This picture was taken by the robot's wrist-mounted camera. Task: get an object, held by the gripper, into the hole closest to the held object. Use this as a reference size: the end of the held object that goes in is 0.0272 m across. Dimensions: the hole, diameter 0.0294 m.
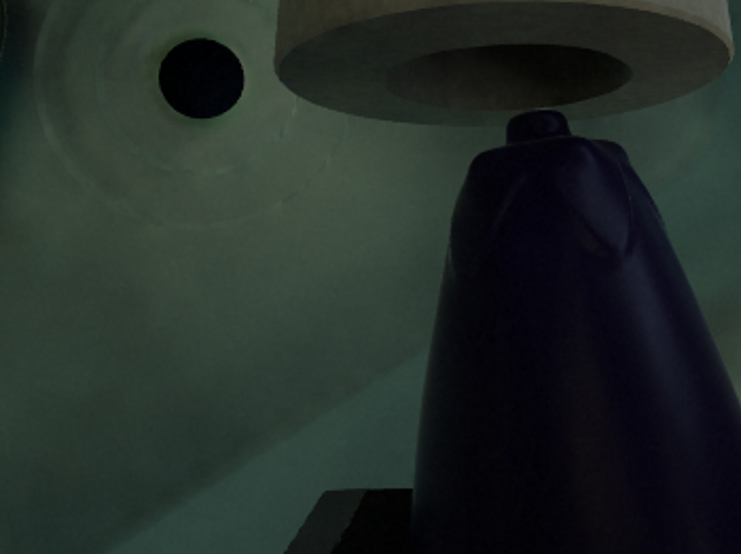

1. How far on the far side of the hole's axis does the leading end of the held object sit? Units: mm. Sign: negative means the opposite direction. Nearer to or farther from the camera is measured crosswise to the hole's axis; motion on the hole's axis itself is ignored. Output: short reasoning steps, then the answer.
Leading end at [534, 112], hole at [509, 82]
Gap along the axis ≈ 3.8 mm
Pushed straight in, it lands at [533, 80]
Its miss has a component of 1.1 px closer to the camera
Scale that way ≈ 2.2 px/mm
Offset = 1.1 / 2.2 = 0.5 mm
=> -0.5
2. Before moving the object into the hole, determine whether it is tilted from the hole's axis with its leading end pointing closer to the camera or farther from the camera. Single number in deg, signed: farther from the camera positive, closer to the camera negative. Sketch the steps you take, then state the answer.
If it were straight, the object would be seen about 77° from end-on
It's seen about 80° from end-on
Its tail end leans 80 - 77 = 3° farther from the camera, so its leading end points closer to the camera
=> -3
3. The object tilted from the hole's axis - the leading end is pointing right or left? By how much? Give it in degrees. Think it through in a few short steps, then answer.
Leading end at [534, 112]
30 mm back along its center line: [574, 391]
If it were straight, that would be at [547, 396]
The difference has a component of 27.1 px right
At about 9.59 px/mm, that's 27.1 / 9.59 = 2.8 mm
Its tail end leans asin(2.8 / 30) = 5° that way, so its leading end points left
=> left, 5°
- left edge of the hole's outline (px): [385, 88]
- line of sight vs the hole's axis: 75°
